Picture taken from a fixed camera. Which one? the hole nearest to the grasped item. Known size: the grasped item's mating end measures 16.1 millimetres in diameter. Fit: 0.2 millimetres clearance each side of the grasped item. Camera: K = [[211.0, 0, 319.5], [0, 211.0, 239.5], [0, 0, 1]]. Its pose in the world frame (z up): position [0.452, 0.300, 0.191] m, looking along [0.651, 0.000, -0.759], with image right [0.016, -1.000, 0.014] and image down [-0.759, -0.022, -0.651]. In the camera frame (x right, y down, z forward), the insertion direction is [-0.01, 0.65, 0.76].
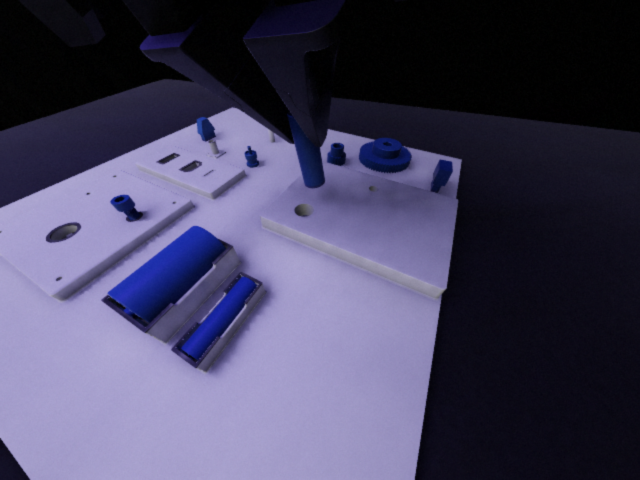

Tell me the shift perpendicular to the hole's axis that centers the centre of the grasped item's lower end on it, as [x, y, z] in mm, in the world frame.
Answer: [0.6, 9.3, 0.0]
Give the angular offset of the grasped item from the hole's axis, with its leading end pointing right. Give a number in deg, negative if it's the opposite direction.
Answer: 9
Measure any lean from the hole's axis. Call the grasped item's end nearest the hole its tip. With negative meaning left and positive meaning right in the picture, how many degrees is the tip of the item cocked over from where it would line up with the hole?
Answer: 9°
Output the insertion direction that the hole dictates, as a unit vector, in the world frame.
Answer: [0.00, 0.00, -1.00]
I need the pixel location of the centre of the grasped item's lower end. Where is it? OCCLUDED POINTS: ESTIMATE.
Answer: (314, 182)
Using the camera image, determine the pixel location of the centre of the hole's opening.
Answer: (304, 209)
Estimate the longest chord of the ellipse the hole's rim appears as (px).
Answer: 19 px
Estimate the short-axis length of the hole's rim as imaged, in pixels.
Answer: 13 px
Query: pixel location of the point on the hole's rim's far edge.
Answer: (304, 203)
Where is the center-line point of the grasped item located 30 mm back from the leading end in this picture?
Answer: (307, 143)
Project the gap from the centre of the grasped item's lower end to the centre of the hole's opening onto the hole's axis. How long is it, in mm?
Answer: 28.4 mm
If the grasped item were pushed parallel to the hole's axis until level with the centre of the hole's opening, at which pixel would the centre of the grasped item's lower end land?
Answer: (314, 210)
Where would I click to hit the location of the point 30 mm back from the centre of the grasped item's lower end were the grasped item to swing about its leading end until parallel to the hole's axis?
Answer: (314, 143)
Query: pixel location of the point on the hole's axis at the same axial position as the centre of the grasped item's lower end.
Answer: (302, 181)
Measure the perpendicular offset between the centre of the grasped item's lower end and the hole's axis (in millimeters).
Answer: 9.3 mm
